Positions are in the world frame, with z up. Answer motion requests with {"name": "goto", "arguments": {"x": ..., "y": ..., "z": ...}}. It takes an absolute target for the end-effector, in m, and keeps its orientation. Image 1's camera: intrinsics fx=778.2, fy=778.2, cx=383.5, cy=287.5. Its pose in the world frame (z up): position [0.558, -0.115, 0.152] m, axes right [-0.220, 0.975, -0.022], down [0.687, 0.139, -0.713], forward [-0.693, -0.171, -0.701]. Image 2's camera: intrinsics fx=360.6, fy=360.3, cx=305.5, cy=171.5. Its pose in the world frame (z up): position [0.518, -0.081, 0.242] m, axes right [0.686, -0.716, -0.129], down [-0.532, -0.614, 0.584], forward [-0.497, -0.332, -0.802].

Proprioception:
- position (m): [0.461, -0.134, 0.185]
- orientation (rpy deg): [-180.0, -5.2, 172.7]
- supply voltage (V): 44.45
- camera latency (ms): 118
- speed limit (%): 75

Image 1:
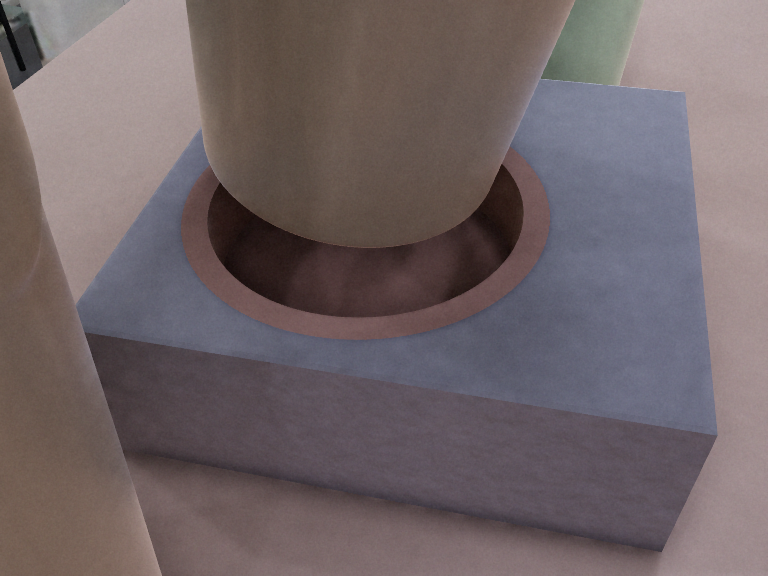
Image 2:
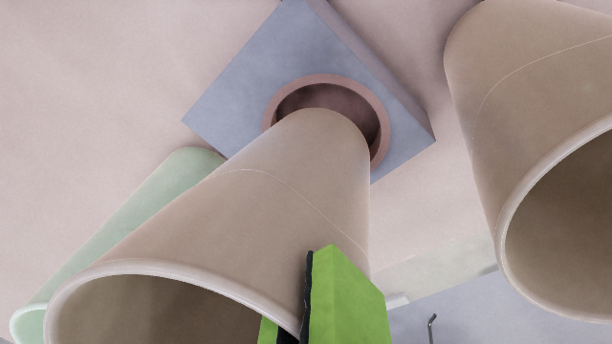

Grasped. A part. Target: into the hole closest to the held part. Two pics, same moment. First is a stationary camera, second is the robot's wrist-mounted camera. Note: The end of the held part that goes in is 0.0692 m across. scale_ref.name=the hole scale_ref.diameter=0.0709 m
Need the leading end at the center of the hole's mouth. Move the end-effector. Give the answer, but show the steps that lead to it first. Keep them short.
Now at [0.461, -0.134, 0.185]
Move by [0.011, 0.006, -0.007]
x: 0.461 + 0.011 = 0.472
y: -0.134 + 0.006 = -0.128
z: 0.185 - 0.007 = 0.178
Answer: {"name": "goto", "arguments": {"x": 0.472, "y": -0.128, "z": 0.178}}
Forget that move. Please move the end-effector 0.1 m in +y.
{"name": "goto", "arguments": {"x": 0.461, "y": -0.034, "z": 0.185}}
